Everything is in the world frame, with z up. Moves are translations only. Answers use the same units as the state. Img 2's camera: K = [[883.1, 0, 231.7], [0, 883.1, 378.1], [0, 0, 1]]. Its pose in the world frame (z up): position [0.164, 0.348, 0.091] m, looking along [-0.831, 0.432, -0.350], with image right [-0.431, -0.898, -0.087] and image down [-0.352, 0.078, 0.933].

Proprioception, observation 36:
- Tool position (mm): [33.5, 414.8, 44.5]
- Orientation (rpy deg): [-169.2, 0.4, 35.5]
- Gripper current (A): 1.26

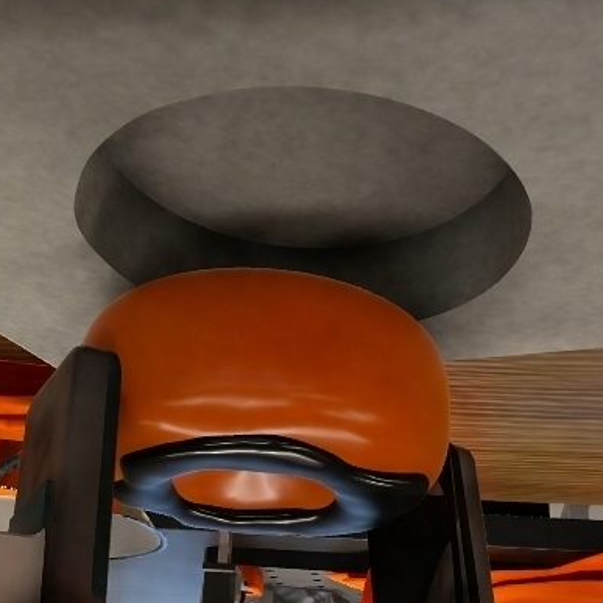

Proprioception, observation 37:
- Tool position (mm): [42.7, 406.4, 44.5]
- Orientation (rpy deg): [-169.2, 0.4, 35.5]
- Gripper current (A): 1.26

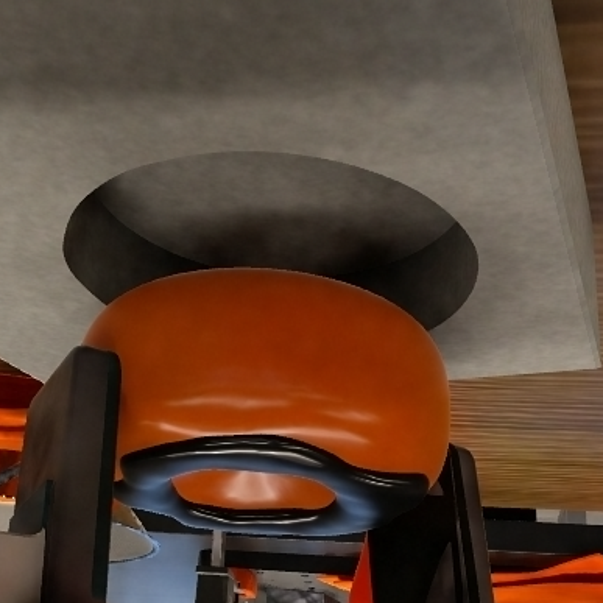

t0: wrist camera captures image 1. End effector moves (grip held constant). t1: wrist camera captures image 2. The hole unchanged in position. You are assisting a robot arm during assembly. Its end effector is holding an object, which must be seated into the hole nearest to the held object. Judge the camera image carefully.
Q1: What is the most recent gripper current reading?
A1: 1.26 A
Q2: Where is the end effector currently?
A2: [42.7, 406.4, 44.5]
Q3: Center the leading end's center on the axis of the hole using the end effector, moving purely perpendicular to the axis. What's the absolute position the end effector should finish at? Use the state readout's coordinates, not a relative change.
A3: [56.8, 399.7, 44.5]
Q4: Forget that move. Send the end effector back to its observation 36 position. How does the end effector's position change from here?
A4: [-9.2, 8.4, 0.0]
